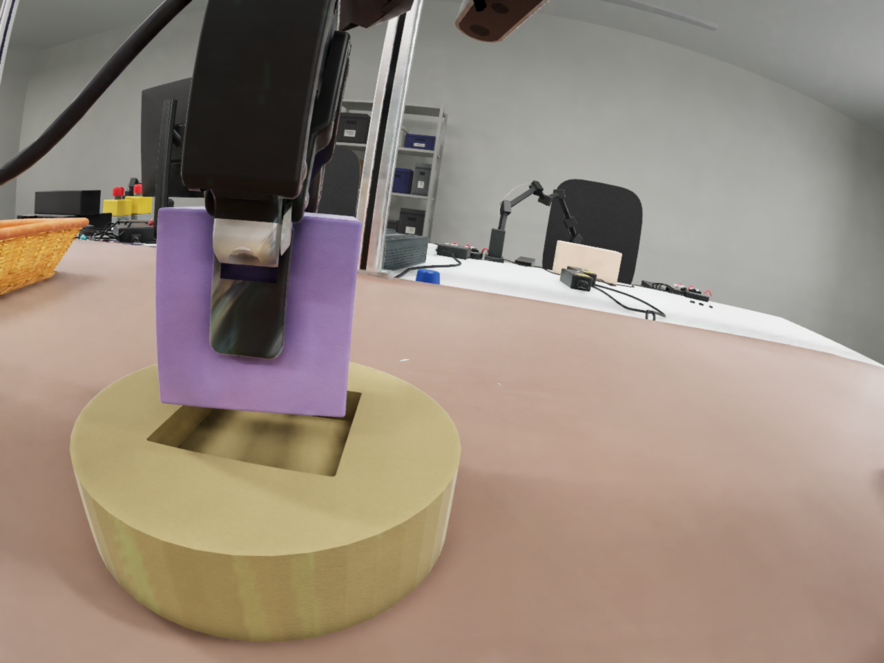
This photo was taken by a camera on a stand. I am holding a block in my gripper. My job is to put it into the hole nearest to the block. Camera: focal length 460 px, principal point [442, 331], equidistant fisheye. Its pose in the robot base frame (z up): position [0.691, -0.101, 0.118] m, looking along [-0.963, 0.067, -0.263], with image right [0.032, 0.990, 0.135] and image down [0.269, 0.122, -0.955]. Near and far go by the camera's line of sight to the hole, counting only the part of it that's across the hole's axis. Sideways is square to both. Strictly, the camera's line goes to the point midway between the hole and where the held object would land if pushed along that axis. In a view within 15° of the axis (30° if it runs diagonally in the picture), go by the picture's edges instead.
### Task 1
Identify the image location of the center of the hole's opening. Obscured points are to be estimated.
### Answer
[264, 414]
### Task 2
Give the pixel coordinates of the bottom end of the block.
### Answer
[262, 377]
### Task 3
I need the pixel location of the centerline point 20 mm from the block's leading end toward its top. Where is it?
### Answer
[263, 325]
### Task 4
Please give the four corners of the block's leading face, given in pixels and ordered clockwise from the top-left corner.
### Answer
[206, 347], [342, 357], [345, 418], [159, 404]
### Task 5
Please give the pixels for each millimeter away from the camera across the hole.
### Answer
1.2
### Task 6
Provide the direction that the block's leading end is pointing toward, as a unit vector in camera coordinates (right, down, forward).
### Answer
[-0.13, 0.96, 0.24]
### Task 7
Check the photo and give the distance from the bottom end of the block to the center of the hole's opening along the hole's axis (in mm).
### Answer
13
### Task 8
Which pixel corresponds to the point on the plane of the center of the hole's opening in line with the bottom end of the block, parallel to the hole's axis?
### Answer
[263, 409]
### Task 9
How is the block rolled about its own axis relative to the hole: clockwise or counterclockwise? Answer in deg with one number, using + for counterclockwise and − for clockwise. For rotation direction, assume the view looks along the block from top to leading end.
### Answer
11
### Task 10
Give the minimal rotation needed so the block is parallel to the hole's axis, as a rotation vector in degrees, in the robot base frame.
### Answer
[0, 1, 0]
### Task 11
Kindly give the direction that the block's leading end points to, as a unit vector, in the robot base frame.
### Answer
[0.02, 0.00, -1.00]
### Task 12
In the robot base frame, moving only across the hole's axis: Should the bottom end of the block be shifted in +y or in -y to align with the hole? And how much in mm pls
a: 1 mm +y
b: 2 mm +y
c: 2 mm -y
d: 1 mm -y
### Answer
b
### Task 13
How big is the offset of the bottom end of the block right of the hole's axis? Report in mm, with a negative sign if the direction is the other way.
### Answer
0
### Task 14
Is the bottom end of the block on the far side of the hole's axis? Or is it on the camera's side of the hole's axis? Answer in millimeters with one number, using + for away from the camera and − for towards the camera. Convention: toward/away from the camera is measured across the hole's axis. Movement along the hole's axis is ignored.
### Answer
5
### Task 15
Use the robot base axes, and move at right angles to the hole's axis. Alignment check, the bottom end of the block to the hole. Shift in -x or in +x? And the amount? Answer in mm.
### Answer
4 mm +x
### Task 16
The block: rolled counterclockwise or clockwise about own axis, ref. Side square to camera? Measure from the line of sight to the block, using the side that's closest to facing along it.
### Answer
clockwise
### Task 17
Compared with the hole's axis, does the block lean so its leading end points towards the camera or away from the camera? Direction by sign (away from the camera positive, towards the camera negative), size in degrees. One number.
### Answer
-1
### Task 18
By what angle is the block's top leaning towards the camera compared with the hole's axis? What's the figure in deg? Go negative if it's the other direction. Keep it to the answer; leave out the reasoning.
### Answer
-1
